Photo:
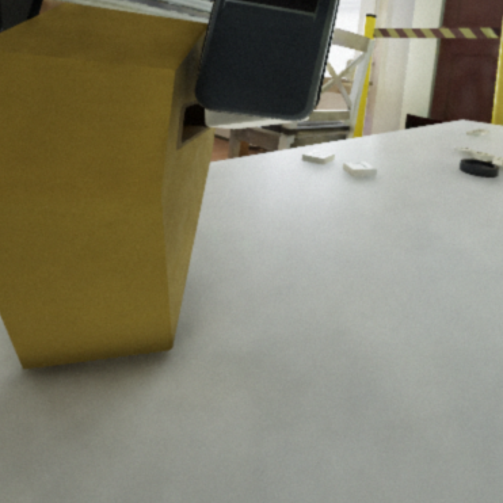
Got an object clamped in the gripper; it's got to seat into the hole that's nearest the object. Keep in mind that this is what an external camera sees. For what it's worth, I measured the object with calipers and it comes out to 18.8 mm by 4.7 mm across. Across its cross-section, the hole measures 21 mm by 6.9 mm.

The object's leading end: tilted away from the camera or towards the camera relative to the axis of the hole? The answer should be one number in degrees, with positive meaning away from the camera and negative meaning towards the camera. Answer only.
8
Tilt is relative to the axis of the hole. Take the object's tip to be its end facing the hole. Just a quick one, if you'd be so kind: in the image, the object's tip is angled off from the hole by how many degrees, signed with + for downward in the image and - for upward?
+11°
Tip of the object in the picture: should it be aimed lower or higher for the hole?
higher
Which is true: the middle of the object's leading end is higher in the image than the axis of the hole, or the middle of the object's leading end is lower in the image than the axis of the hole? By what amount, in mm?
0 mm
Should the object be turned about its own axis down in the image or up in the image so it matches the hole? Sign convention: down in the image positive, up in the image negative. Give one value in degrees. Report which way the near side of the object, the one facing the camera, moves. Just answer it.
11
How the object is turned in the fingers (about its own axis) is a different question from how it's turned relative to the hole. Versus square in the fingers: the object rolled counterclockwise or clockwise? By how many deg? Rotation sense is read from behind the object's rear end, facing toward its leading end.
10° clockwise
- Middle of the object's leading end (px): [219, 117]
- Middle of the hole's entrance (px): [198, 118]
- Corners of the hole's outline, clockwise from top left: [185, 107], [212, 99], [209, 126], [180, 144]
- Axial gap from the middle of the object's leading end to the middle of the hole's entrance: 4 mm
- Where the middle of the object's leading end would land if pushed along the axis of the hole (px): [198, 116]
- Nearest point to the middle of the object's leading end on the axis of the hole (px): [219, 119]
